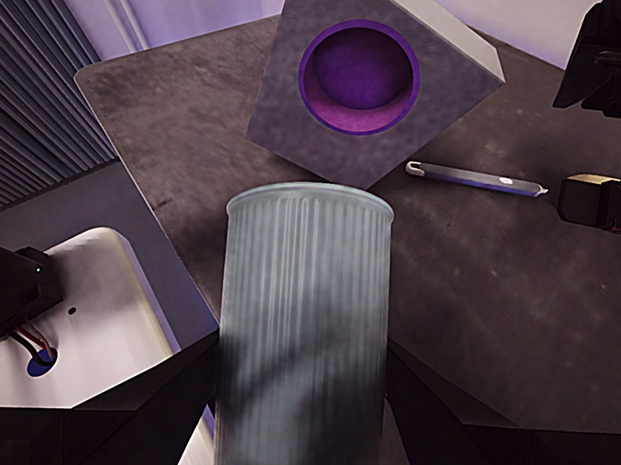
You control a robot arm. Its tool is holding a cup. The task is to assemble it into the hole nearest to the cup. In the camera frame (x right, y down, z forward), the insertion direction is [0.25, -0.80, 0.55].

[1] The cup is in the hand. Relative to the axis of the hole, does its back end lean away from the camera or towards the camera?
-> away

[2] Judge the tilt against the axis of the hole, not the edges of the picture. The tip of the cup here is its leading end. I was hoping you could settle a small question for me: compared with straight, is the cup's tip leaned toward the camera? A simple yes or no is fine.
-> Yes

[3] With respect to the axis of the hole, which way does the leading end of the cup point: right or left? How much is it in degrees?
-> left, 13°

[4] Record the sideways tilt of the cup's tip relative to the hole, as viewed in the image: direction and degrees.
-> Left, 13°

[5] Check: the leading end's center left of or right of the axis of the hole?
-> left

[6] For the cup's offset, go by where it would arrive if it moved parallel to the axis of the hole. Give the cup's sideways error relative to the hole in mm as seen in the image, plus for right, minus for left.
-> -3.8 mm

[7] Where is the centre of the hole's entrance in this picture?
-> x=355, y=88

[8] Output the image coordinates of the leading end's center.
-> x=309, y=216

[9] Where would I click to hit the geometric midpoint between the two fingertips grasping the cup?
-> x=302, y=341

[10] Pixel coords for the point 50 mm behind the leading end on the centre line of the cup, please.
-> x=303, y=324

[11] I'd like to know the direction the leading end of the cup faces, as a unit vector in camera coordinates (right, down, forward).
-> [0.04, -0.91, 0.40]

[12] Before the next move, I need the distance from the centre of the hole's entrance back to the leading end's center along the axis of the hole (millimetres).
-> 118.8 mm

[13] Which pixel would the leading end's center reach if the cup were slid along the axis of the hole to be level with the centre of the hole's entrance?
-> x=350, y=87

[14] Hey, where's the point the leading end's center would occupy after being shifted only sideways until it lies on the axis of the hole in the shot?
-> x=316, y=218

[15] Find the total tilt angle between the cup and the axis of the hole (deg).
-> 16°
